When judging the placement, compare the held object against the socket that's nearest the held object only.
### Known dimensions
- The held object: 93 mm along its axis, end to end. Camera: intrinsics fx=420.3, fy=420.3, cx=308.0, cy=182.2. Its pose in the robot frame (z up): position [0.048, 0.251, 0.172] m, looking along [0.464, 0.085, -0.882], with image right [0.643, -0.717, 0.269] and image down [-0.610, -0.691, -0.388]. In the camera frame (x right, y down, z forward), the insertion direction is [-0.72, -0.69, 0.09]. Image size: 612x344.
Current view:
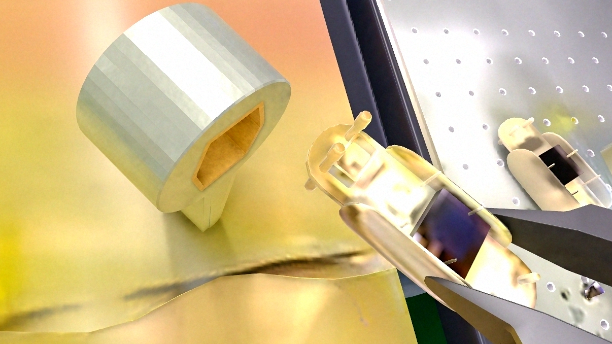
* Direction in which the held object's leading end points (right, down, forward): [-0.77, -0.63, 0.02]
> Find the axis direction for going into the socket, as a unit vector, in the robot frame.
[0.00, 1.00, 0.00]
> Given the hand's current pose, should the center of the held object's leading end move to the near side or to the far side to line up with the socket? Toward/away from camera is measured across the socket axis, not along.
Near side
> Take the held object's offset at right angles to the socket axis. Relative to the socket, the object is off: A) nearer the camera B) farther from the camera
B
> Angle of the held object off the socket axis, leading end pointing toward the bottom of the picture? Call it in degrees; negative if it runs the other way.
5
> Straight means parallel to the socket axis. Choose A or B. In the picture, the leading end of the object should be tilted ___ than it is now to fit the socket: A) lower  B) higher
B
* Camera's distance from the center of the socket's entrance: 14.5 cm
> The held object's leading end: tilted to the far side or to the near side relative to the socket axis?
Near side
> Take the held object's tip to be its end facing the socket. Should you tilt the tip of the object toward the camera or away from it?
away
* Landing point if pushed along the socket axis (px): (278, 101)
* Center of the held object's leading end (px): (316, 137)
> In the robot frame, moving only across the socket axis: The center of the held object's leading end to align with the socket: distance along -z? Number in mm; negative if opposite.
9
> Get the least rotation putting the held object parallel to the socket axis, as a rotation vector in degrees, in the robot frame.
[-1, 0, -6]
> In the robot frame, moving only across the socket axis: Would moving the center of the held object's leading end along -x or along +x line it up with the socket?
-x
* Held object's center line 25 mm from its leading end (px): (373, 184)
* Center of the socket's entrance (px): (229, 149)
